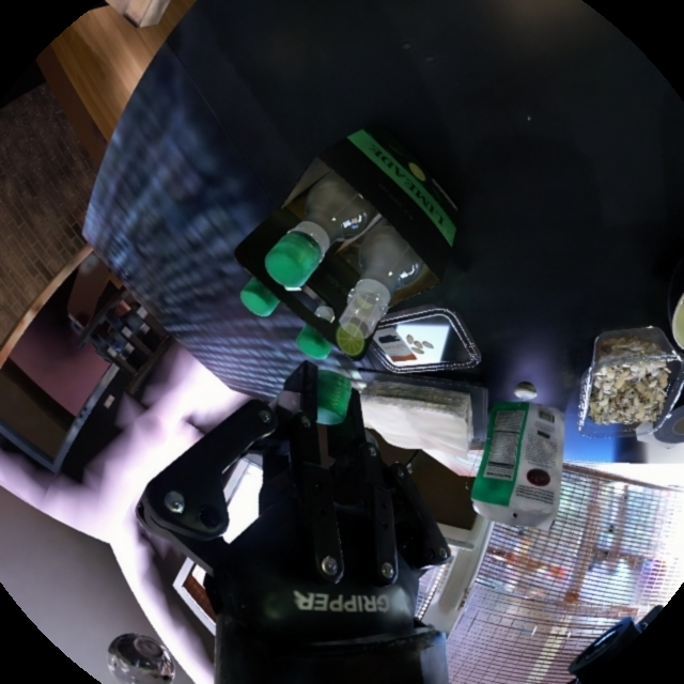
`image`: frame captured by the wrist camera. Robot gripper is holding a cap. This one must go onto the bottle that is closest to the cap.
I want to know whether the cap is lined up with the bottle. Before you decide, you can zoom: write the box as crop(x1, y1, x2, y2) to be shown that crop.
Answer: crop(270, 310, 420, 460)
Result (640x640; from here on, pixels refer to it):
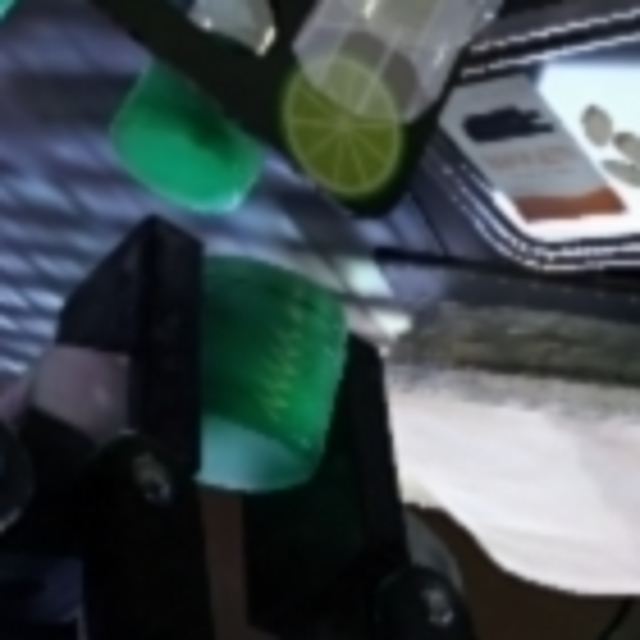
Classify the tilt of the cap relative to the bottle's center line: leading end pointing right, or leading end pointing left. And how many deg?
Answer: Left, 11.0°
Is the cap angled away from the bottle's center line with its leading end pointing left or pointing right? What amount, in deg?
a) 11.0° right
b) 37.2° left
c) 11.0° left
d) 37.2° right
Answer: c
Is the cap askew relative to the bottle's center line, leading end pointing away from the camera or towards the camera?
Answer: Away
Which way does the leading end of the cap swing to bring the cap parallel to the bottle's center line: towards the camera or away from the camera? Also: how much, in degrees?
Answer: Towards, 6.7°
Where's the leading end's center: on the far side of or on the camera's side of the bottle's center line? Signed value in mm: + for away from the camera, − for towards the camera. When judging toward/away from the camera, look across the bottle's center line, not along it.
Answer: 10
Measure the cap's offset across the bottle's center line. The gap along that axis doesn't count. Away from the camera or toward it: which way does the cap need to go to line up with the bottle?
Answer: toward
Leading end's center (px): (251, 307)
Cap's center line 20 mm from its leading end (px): (214, 447)
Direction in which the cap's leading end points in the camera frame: [0.20, -0.78, 0.59]
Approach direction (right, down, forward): [0.41, -0.76, 0.50]
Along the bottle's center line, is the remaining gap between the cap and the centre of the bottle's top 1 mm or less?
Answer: No
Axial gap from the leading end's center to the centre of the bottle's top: 33 mm
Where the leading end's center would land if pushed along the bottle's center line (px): (352, 111)
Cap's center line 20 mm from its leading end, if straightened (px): (182, 440)
